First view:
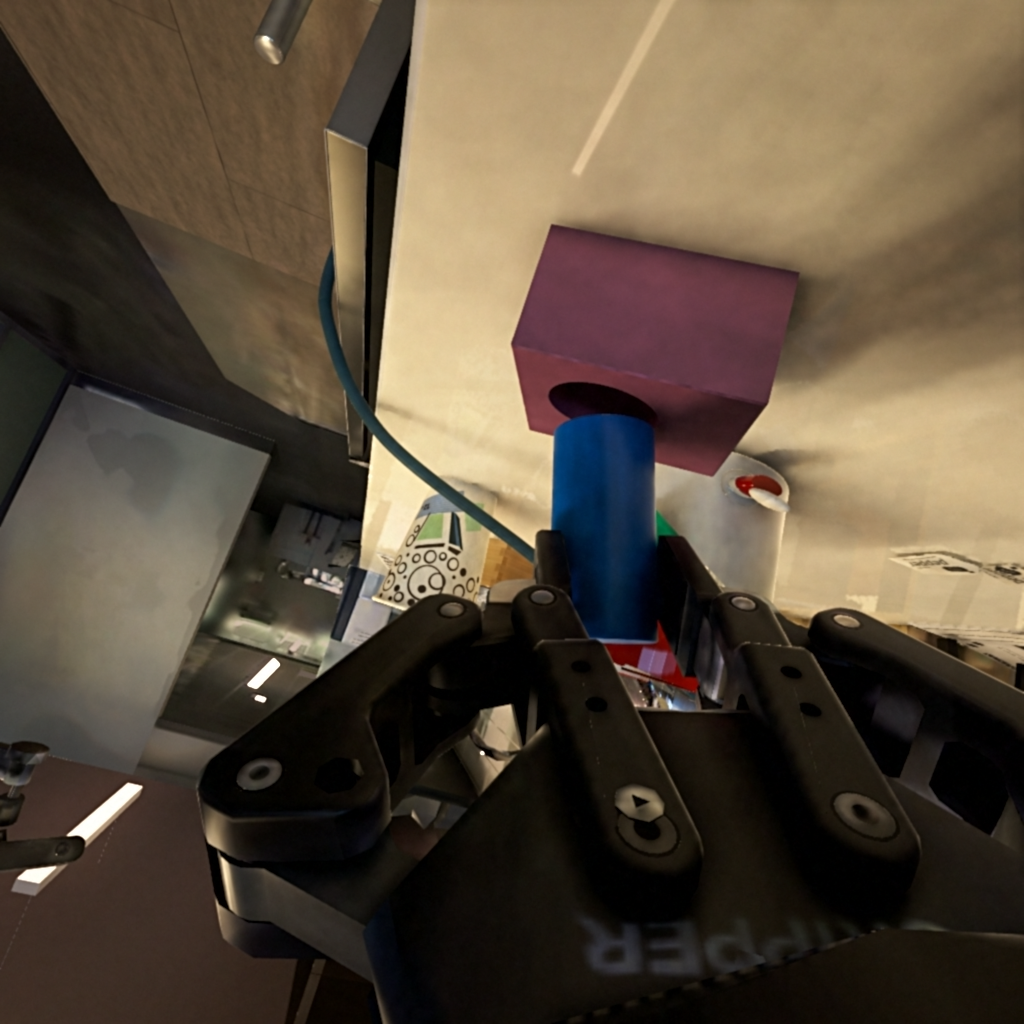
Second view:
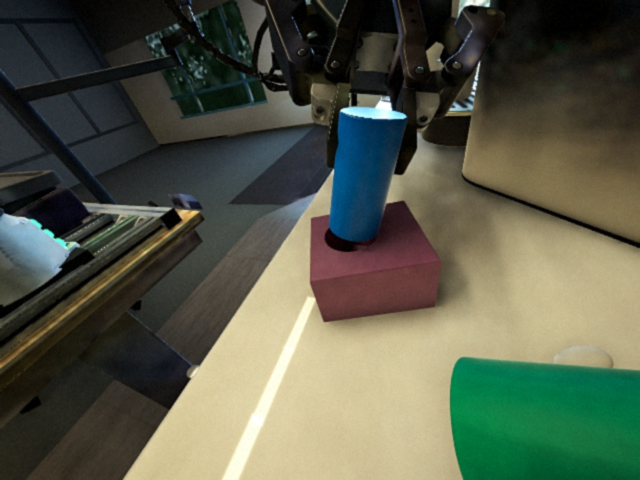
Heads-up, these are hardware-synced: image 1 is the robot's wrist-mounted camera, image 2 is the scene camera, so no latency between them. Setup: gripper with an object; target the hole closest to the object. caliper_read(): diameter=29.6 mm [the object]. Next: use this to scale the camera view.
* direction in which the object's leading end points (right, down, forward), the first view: [0.04, -0.97, 0.24]
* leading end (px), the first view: [603, 433]
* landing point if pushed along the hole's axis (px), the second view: [354, 234]
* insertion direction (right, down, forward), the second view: [0.21, 0.76, 0.61]
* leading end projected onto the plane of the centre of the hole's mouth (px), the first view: [608, 414]
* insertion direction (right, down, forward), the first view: [0.30, -0.94, 0.19]
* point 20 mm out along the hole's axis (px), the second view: [346, 206]
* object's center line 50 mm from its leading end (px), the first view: [602, 601]
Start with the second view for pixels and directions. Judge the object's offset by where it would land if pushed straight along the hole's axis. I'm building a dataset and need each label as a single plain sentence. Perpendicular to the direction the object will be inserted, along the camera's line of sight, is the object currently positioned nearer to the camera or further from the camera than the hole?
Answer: It is positioned nearer to the camera.
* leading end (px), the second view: [353, 226]
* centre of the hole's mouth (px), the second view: [350, 233]
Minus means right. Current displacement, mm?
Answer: -2 mm
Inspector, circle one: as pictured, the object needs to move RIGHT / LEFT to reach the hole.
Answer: Left
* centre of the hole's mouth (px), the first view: [602, 409]
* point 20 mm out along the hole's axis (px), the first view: [583, 471]
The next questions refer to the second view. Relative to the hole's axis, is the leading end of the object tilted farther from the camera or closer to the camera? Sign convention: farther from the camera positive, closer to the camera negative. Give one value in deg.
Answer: -1.5
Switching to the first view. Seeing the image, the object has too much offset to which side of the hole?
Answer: The right
